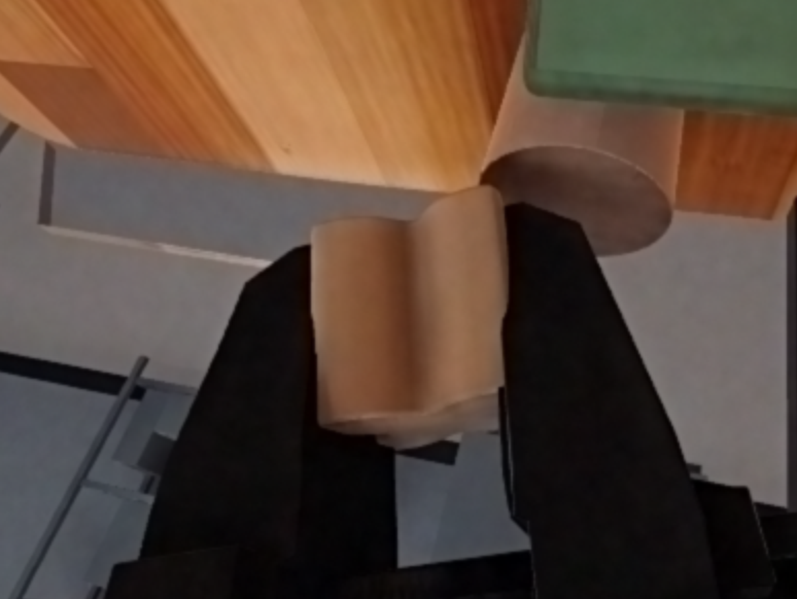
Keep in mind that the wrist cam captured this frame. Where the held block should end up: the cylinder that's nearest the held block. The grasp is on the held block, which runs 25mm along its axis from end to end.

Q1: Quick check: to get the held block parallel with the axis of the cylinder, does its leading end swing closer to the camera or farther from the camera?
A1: Farther
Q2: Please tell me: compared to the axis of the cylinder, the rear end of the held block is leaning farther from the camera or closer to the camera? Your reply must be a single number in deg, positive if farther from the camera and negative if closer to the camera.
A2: 2
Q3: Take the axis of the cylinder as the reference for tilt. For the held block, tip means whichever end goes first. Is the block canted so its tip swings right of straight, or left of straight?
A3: Left
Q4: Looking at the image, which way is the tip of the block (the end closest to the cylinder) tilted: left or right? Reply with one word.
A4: left
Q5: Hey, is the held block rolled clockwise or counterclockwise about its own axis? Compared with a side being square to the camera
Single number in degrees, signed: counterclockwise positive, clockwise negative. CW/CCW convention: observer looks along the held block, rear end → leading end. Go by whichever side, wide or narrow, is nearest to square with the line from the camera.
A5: 18
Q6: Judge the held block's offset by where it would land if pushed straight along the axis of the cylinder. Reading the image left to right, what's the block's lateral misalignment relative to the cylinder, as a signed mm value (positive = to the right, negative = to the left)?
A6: -18.3 mm
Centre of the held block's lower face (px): (431, 241)
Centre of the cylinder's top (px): (572, 208)
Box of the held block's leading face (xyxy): [305, 179, 534, 287]
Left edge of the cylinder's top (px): (477, 183)
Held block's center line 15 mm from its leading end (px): (439, 345)
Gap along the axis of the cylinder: 10.7 mm
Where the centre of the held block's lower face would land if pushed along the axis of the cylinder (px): (451, 180)
